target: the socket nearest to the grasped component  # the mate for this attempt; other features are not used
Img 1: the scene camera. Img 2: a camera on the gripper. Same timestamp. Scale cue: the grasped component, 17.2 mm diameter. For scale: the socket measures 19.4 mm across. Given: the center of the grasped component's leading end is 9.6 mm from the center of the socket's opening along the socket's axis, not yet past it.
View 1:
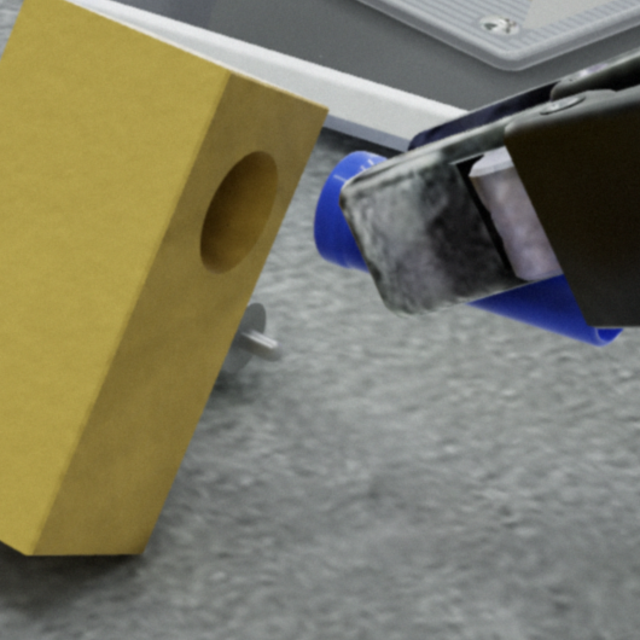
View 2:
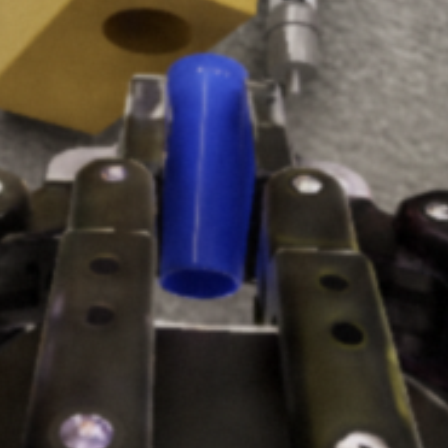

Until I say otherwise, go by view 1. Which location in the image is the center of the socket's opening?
x=239, y=212

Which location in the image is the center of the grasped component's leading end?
x=342, y=205

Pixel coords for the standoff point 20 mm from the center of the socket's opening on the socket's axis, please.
x=353, y=264

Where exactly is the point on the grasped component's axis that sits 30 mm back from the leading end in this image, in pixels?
x=521, y=263

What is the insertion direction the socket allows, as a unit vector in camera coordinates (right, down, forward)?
[-0.79, -0.40, 0.47]

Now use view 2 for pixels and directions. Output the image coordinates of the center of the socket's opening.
x=147, y=32

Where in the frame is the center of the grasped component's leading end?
x=207, y=75

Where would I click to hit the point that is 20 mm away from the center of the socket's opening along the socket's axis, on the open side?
x=140, y=117

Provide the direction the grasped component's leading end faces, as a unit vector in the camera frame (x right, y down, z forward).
[0.06, -0.81, 0.58]

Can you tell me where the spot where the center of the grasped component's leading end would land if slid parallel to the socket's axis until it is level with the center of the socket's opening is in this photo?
x=209, y=35

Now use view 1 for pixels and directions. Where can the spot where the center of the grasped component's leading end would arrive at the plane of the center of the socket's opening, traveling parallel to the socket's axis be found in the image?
x=288, y=182

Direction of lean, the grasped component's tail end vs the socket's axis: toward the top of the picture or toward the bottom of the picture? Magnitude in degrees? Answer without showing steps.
up, 5°

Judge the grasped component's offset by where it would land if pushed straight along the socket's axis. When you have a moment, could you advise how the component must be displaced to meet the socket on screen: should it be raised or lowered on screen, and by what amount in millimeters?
Lowered, 7.1 mm

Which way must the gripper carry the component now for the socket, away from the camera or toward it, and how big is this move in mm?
Toward the camera, 10.8 mm.

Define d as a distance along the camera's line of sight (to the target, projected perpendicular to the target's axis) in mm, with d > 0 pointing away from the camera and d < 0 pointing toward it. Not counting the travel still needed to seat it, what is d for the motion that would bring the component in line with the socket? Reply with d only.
-10.8

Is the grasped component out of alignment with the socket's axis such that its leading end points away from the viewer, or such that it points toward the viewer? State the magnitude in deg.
away, 3°
